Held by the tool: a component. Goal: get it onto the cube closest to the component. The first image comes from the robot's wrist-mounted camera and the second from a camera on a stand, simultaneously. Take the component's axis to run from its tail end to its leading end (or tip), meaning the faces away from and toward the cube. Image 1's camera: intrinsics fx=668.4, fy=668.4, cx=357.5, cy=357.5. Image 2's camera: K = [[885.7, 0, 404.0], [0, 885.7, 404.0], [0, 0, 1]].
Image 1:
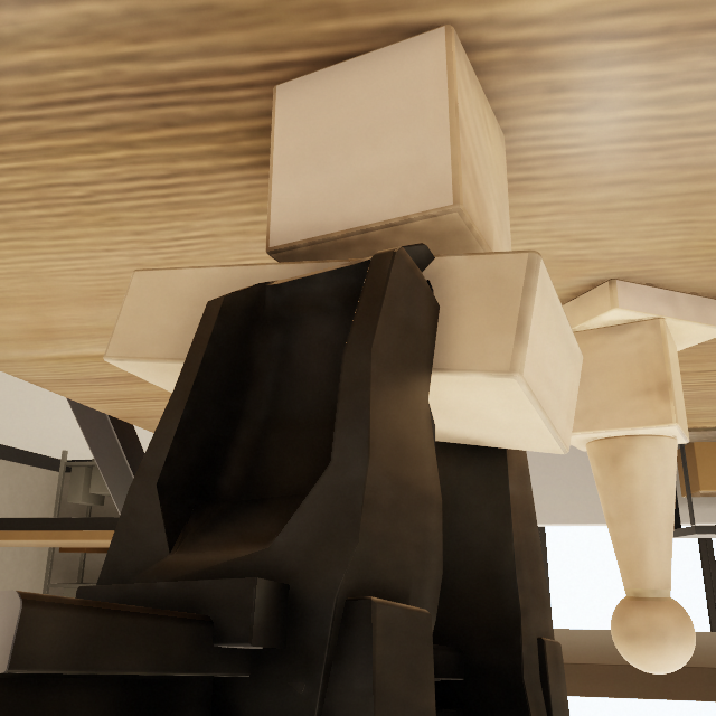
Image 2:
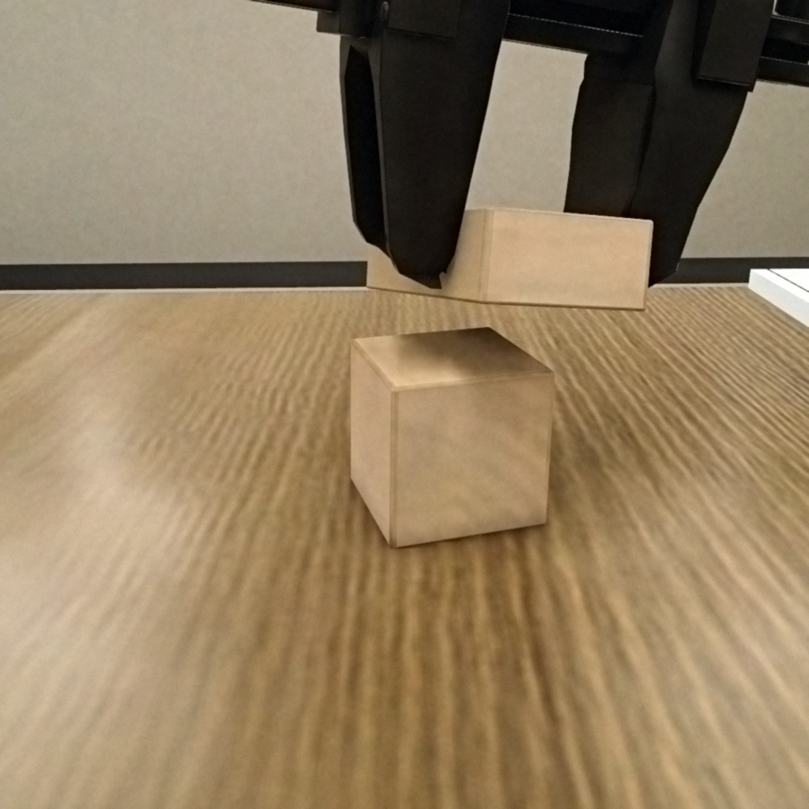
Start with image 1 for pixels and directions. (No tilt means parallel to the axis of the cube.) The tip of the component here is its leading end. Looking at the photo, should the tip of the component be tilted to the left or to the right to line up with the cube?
To the left.
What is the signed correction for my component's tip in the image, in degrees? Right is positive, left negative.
-13°
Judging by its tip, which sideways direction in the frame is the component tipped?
Right
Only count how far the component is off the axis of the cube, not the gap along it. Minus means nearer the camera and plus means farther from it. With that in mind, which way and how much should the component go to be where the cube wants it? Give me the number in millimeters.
+6.5 mm
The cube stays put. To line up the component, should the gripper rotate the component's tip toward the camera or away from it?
Rotate the tip 2° toward the camera.
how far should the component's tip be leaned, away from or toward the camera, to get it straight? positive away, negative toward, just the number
-2°
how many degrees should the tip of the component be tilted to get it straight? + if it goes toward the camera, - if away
+2°
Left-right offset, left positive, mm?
6.7 mm
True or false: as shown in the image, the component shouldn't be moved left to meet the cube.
True
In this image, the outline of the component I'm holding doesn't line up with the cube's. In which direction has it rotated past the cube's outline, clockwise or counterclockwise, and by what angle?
Counterclockwise, 2°.
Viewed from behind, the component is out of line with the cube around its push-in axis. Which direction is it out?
Counterclockwise
